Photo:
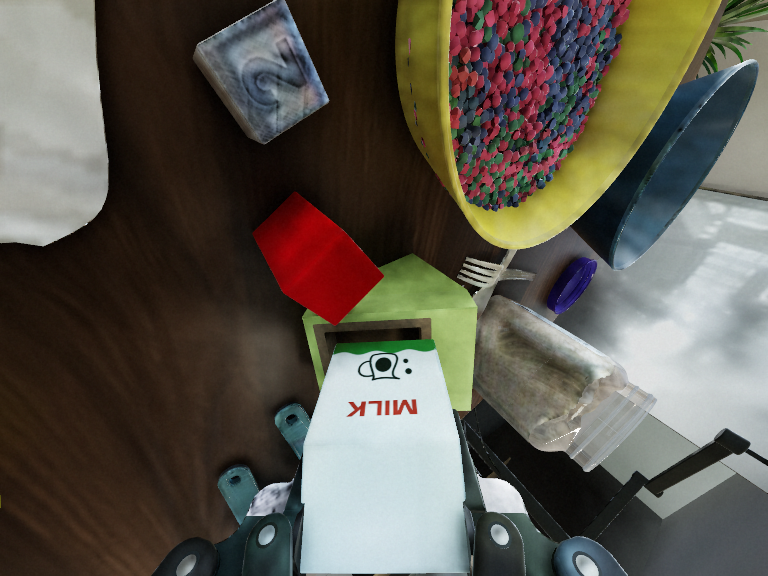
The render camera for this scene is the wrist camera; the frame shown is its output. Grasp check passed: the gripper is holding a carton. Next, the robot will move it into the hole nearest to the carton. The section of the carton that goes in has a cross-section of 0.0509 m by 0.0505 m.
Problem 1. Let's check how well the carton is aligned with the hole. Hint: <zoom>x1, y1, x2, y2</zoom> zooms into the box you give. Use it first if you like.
<zoom>190, 126, 640, 576</zoom>
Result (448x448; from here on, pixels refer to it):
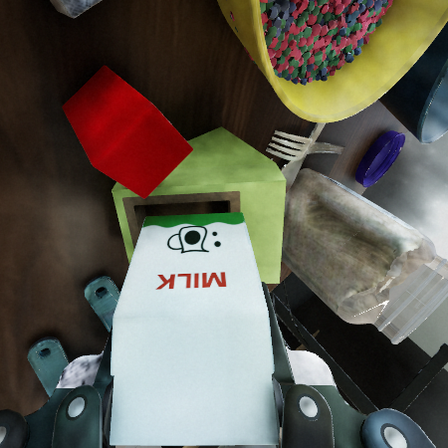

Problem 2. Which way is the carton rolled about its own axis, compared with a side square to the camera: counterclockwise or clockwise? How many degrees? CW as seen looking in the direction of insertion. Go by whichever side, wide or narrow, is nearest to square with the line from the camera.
5 degrees counterclockwise

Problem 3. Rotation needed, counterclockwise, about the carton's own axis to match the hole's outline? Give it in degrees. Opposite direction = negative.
0

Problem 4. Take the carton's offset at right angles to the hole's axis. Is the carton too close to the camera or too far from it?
Too close

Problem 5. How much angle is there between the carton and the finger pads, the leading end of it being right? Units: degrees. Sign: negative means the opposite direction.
0

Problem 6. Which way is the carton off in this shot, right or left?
It's off to the right.
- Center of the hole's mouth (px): [185, 241]
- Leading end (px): [197, 251]
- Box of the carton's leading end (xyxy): [145, 211, 243, 284]
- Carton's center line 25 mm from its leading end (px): [196, 290]
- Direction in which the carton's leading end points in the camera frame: [0.03, -0.43, 0.90]
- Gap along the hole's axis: 10 mm
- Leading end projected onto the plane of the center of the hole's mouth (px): [197, 238]
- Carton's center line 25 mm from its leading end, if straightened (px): [196, 289]
